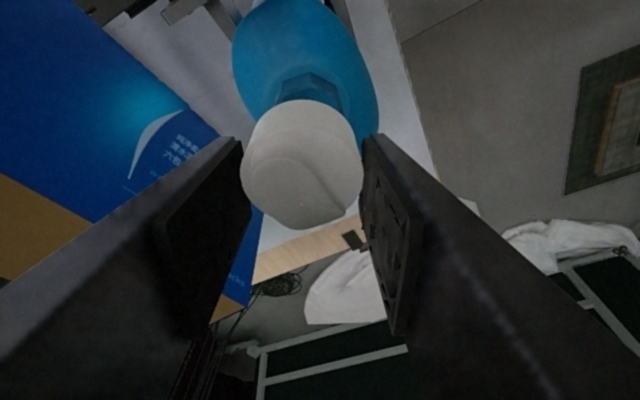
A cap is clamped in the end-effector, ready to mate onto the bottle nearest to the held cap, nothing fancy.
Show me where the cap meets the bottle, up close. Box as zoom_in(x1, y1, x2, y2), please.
zoom_in(200, 10, 430, 240)
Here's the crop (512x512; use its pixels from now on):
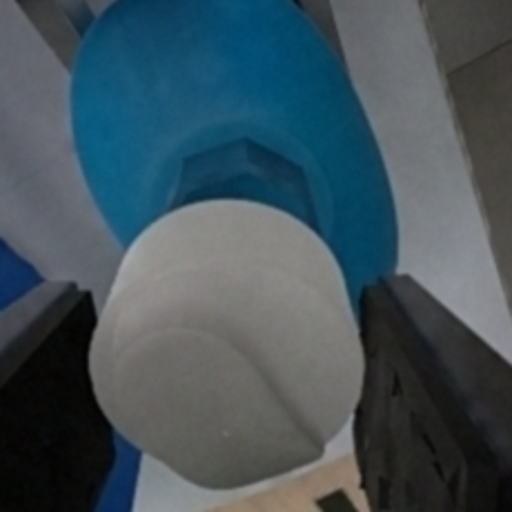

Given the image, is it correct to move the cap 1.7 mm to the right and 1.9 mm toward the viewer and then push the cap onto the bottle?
No. Tilt the cap's rear end 2.1° to the right and 2.1° toward the viewer, pivoting on its leading end. Then make that move, and slide it straight on.

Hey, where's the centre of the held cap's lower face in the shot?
(231, 312)

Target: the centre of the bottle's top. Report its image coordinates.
(241, 251)

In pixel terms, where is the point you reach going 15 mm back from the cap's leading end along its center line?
(228, 380)

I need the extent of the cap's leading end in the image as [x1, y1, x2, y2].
[114, 200, 346, 400]

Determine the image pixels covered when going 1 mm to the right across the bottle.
6.5

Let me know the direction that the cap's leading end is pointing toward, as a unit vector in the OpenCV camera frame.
[-0.01, -0.67, 0.75]

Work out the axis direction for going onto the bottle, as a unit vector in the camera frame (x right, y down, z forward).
[-0.05, -0.64, 0.77]

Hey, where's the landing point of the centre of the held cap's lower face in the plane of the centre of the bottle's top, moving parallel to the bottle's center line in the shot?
(230, 263)

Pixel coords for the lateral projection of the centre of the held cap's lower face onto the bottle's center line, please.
(243, 299)
